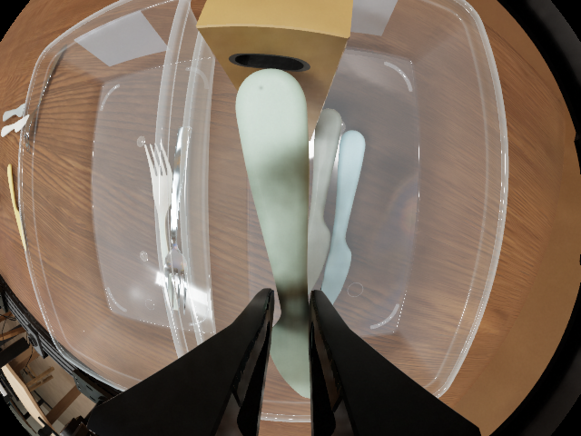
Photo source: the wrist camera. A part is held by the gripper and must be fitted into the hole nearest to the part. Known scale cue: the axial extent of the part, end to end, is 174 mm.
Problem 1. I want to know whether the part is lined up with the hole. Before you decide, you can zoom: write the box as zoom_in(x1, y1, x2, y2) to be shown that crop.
zoom_in(90, 0, 430, 340)
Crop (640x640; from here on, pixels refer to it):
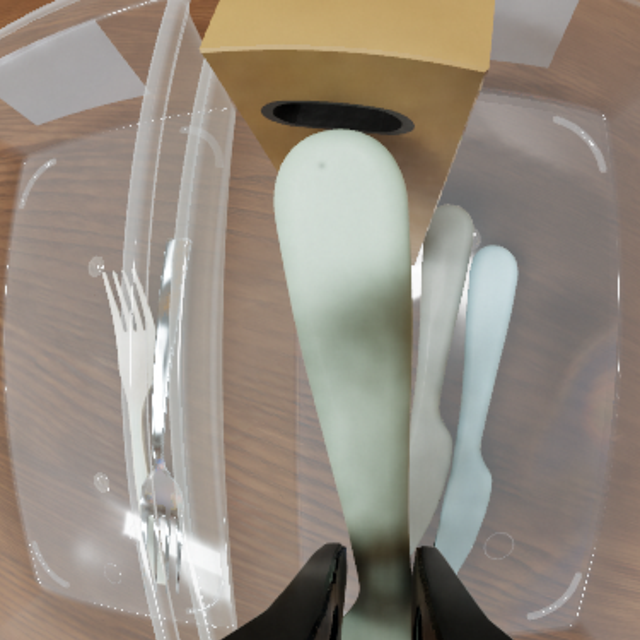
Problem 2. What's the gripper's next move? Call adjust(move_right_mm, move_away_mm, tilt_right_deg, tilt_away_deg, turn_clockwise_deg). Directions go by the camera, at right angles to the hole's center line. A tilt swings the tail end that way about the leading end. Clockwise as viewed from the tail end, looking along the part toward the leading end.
adjust(0.3, 2.1, -17, -8, 0)
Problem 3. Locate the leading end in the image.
[330, 131]
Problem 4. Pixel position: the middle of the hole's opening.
[336, 117]
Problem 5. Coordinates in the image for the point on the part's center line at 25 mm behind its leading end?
[347, 272]
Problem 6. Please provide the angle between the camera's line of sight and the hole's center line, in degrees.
61°
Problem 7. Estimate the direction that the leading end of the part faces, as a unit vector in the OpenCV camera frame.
[-0.11, -0.94, -0.33]
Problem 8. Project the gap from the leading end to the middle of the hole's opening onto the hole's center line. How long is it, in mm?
4 mm
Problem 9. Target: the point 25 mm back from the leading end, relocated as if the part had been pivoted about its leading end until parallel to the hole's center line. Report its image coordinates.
[303, 270]
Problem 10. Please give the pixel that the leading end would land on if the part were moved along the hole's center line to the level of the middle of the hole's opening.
[335, 111]
